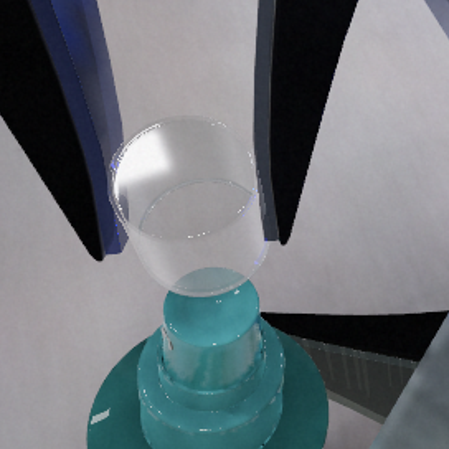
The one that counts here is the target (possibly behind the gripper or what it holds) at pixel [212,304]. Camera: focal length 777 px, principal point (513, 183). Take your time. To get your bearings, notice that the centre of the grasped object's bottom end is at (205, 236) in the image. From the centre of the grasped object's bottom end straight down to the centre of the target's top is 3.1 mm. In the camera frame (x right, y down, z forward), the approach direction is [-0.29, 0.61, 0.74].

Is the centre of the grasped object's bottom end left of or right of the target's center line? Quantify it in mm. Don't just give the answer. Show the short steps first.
Bottom at (205, 236), target at (212, 304)
Gap along the axis ≈ 3.1 mm
Pushed straight on, it lands at (205, 246)
Its miss has a component of 6.5 px left
Scale that way ≈ 6.56 px/mm
Offset = 6.5 / 6.56 = 1.0 mm
=> 1.0 mm left
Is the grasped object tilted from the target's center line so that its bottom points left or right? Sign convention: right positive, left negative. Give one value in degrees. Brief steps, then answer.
Bottom at (205, 236)
20 mm back along its center line: (189, 189)
If it were straight, that would be at (205, 159)
The difference has a component of 15.8 px left
At about 7.52 px/mm, that's 15.8 / 7.52 = 2.1 mm
Its upper end leans asin(2.1 / 20) = 6° that way, so its bottom points right
=> 6
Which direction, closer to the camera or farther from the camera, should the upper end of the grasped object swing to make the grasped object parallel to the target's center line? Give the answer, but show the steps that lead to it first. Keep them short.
Bottom at (205, 236)
20 mm back along its center line: (189, 189)
If it were straight, that would be at (205, 159)
The difference has a component of 26.8 px closer to the camera
At about 5.49 px/mm, that's 26.8 / 5.49 = 4.9 mm
Its upper end leans asin(4.9 / 20) = 14° that way, so its bottom points farther from the camera
=> Farther
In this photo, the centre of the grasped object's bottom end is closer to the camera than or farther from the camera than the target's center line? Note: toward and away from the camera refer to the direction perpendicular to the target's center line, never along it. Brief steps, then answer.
Bottom at (205, 236), target at (212, 304)
Gap along the axis ≈ 3.1 mm
Pushed straight on, it lands at (205, 246)
Its miss has a component of 57.7 px farther from the camera
Scale that way ≈ 5.26 px/mm
Offset = 57.7 / 5.26 = 11.0 mm
=> Farther
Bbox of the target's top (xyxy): [163, 265, 259, 345]
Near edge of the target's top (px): (212, 346)
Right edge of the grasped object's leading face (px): (271, 232)
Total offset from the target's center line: 11.0 mm
